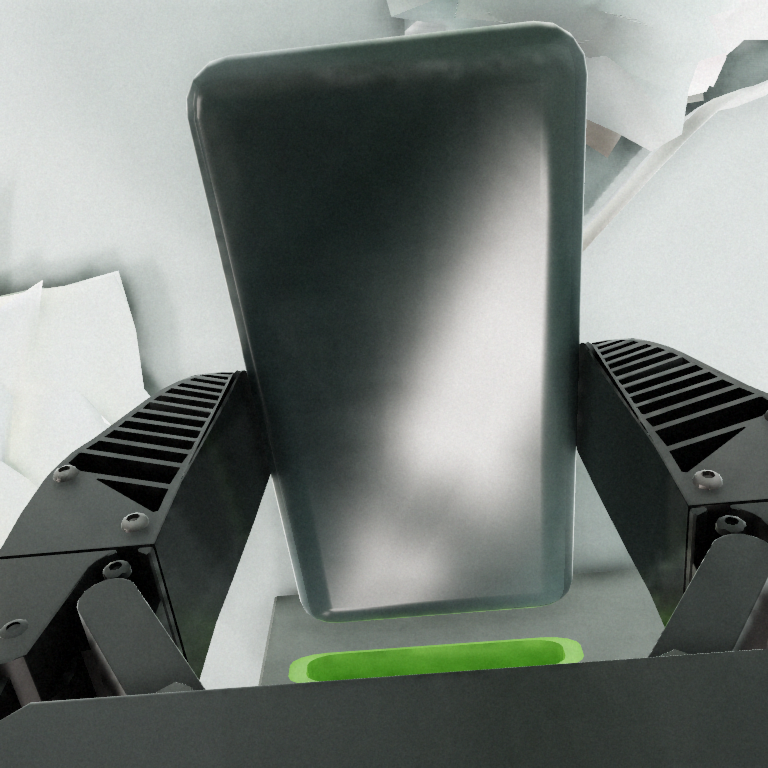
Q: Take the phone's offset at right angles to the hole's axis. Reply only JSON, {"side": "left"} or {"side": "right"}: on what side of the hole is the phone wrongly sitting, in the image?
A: {"side": "right"}
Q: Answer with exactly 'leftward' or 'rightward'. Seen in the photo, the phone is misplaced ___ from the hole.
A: rightward
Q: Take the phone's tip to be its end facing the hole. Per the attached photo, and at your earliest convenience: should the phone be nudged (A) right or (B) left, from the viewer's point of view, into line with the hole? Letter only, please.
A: B
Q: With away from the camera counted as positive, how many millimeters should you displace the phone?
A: 2.5 mm
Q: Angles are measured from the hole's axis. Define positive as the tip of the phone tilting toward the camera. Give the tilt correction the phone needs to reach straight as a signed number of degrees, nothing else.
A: 11.1
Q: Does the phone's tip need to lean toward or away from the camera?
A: It needs to lean toward the camera.
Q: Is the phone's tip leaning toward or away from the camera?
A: It's leaning away from the camera.
